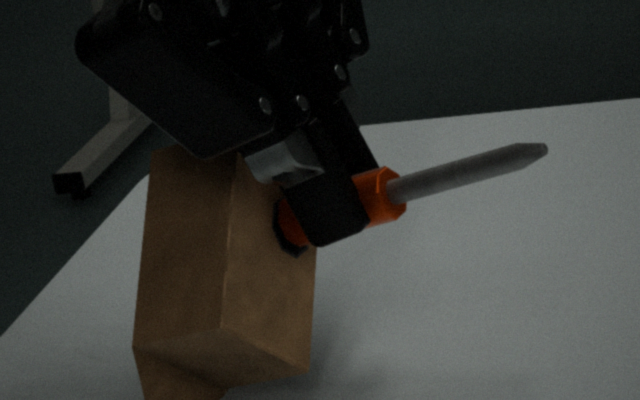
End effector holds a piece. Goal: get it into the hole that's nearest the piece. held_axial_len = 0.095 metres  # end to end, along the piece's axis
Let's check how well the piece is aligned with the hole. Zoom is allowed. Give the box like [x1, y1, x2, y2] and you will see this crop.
[210, 110, 470, 370]
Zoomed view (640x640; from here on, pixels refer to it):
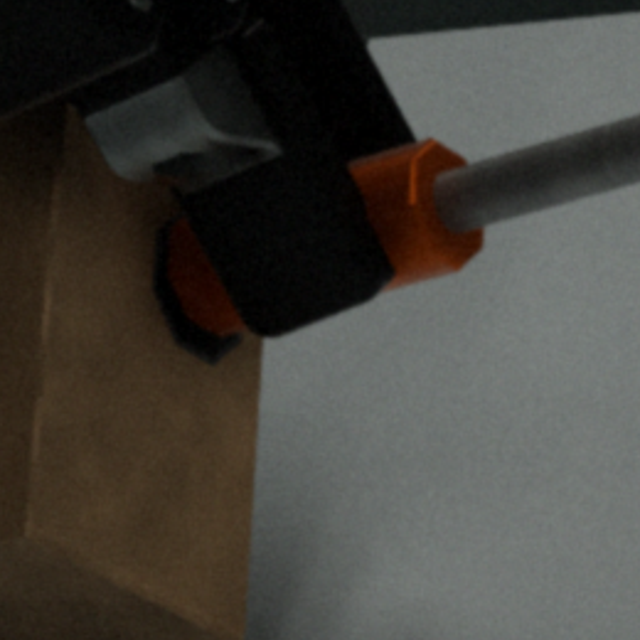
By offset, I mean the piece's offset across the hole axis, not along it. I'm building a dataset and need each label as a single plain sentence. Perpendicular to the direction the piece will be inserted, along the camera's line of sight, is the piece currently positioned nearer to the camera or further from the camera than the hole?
It is positioned nearer to the camera.
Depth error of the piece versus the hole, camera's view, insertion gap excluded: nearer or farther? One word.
nearer
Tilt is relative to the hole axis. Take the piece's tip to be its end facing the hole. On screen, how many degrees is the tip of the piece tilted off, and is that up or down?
2°, down
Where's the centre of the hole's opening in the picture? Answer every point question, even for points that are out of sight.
(199, 286)
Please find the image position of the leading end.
(201, 274)
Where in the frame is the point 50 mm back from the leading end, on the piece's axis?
(516, 183)
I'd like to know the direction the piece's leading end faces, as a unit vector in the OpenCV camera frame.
[-0.79, 0.23, 0.57]
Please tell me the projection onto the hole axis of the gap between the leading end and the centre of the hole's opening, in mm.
2.2 mm
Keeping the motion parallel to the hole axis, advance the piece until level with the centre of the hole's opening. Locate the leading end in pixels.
(188, 277)
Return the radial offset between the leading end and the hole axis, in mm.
2.5 mm
